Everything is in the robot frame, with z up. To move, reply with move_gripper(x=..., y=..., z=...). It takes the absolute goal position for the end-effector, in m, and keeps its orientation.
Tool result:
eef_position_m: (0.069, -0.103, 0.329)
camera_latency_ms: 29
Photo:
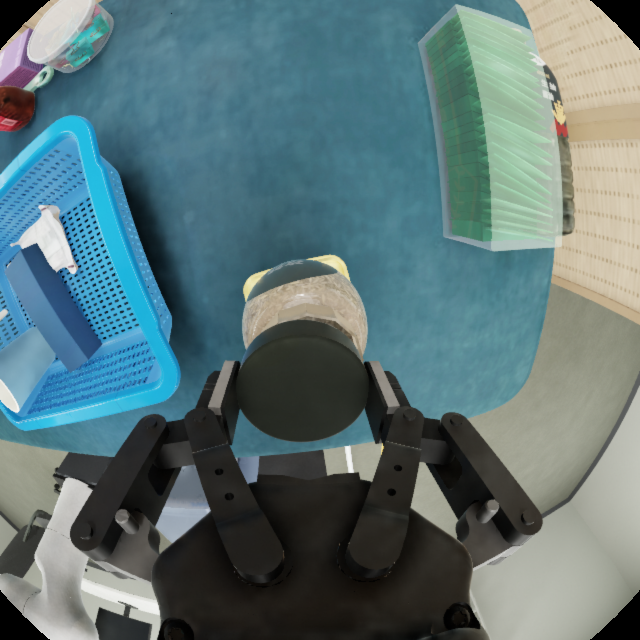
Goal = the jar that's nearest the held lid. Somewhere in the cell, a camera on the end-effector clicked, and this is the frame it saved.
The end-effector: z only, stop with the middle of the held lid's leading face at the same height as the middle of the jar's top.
move_gripper(x=0.069, y=-0.103, z=0.328)
